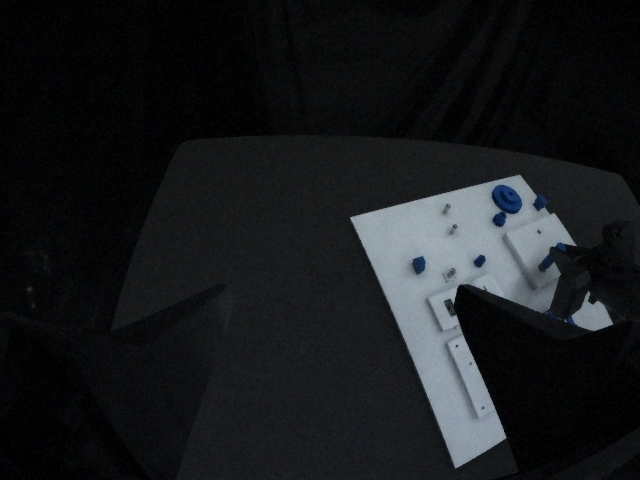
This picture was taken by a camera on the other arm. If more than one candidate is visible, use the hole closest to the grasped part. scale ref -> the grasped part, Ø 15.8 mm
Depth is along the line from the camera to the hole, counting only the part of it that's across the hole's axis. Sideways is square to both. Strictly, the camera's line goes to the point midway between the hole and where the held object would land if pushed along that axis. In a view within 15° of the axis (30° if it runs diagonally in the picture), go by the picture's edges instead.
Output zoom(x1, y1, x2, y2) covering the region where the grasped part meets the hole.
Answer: zoom(500, 210, 600, 310)
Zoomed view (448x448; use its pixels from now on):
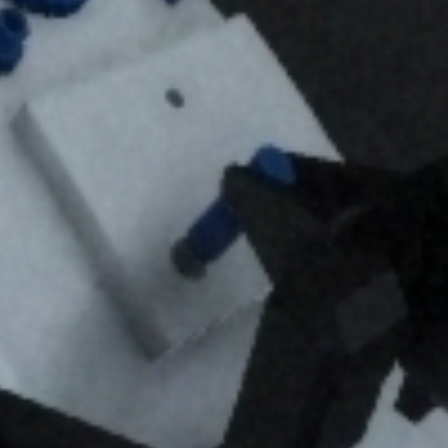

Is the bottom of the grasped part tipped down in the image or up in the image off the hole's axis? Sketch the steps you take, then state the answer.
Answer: Bottom at [202, 244]
30 mm back along its center line: [247, 197]
If it were straight, that would be at [249, 202]
The difference has a component of 5.8 px up in the image
At about 2.87 px/mm, that's 5.8 / 2.87 = 2.0 mm
Its top leans asin(2.0 / 30) = 4° that way, so its bottom points down in the image
So: down
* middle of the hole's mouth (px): [189, 259]
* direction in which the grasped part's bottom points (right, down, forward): [0.02, 0.59, 0.81]
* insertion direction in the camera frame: [0.01, 0.53, 0.85]
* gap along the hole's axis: 12.3 mm
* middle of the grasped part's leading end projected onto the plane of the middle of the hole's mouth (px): [183, 261]
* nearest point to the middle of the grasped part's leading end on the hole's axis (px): [208, 243]
